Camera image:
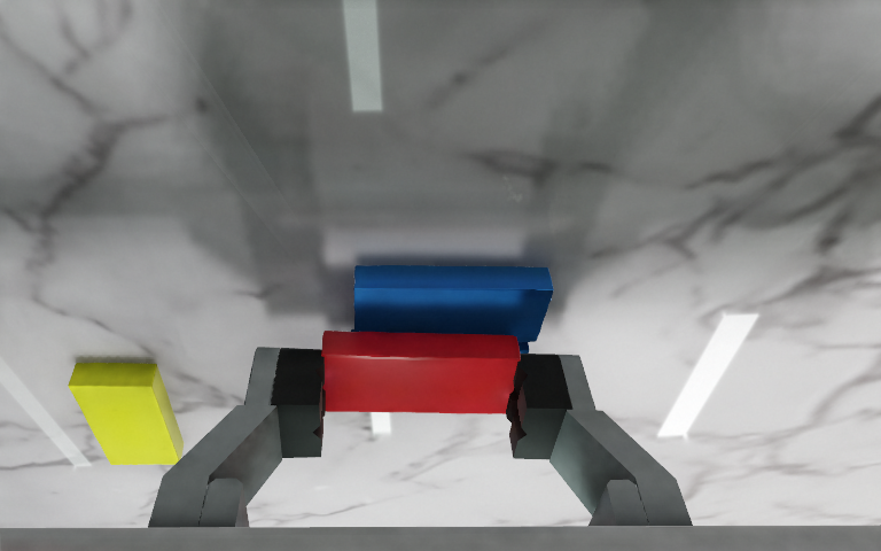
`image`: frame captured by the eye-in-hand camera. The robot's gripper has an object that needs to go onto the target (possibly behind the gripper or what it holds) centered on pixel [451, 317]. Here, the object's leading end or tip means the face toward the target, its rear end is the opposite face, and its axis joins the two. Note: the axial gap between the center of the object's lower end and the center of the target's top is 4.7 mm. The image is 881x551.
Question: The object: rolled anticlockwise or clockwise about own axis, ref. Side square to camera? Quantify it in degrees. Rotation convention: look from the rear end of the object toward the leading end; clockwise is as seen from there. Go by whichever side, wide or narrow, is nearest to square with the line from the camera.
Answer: Clockwise, 6°
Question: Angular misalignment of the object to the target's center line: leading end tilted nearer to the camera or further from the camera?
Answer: Further
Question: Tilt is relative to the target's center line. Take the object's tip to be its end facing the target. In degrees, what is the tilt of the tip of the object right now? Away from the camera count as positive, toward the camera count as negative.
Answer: +9°
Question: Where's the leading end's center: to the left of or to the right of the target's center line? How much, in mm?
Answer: Left, 8.1 mm
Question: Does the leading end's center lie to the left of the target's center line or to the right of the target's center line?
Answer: Left
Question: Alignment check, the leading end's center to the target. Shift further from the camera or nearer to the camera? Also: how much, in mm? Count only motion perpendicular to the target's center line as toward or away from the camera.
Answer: Nearer, 9.6 mm
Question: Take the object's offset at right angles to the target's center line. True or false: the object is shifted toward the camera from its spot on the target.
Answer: False
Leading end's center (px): (418, 361)
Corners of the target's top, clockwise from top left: (353, 288), (555, 289), (537, 343), (353, 344)
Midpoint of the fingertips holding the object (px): (418, 365)
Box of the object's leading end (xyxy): [323, 329, 517, 390]
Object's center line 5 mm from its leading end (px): (419, 378)
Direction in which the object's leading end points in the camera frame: [-0.05, -0.65, 0.76]
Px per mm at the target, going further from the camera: 2.7
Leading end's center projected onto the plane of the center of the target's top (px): (417, 344)
